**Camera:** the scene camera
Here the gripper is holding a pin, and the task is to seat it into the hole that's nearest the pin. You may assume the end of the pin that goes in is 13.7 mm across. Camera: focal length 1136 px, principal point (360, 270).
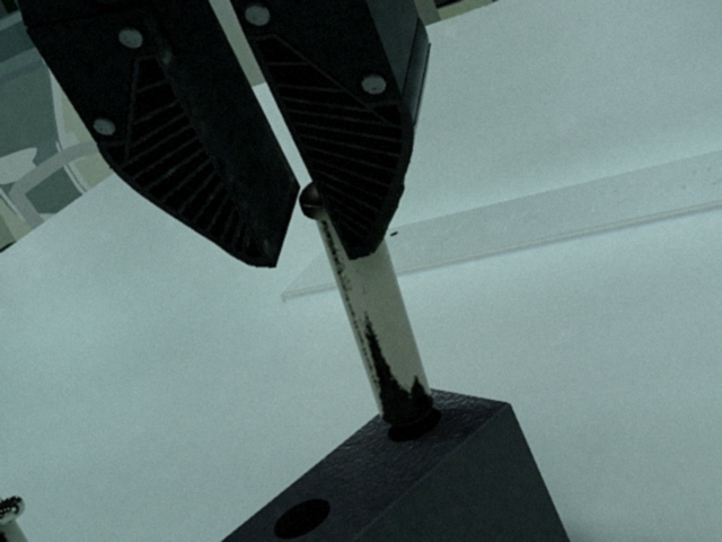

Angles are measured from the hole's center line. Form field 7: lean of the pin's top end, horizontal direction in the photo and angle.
Right, 6°
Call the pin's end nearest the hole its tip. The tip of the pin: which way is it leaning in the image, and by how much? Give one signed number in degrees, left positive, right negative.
6°
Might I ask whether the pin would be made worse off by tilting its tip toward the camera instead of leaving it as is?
No
